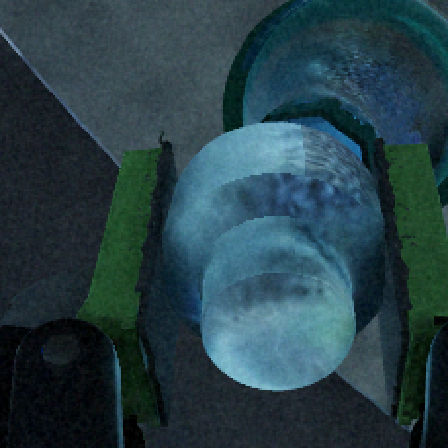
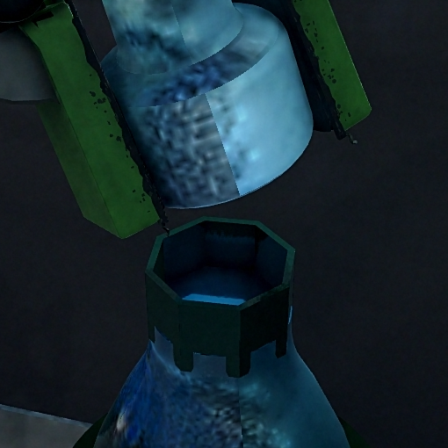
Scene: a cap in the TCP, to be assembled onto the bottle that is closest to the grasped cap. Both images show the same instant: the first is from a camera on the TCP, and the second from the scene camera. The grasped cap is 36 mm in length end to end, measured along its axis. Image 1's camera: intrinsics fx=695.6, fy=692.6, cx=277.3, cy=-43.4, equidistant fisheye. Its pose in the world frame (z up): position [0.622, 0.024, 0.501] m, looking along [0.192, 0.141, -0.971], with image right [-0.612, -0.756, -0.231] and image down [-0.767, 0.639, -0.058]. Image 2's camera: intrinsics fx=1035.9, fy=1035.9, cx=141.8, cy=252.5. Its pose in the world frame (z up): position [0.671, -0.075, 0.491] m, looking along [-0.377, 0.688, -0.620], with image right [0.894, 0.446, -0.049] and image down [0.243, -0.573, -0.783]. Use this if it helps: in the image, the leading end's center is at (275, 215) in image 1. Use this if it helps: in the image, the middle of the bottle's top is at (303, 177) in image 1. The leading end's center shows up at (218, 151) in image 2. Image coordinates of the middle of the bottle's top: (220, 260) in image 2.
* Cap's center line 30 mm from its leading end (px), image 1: (277, 313)
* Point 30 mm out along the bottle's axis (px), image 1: (266, 222)
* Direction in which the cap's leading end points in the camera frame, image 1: [-0.01, -0.08, 1.00]
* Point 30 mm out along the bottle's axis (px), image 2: (220, 125)
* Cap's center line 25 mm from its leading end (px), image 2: (175, 26)
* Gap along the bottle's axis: 24.5 mm
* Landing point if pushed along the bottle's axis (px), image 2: (218, 259)
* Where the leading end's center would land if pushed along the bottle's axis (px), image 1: (304, 179)
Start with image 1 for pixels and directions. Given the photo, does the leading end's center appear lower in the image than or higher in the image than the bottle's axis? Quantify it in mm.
Lower, 0.5 mm
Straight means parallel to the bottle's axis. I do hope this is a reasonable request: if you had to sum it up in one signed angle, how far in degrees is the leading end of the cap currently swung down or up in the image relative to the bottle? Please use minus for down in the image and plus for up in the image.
+7.8°
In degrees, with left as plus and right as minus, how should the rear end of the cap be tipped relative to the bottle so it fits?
+13.9°
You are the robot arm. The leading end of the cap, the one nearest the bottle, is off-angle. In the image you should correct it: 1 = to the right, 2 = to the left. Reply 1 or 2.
1
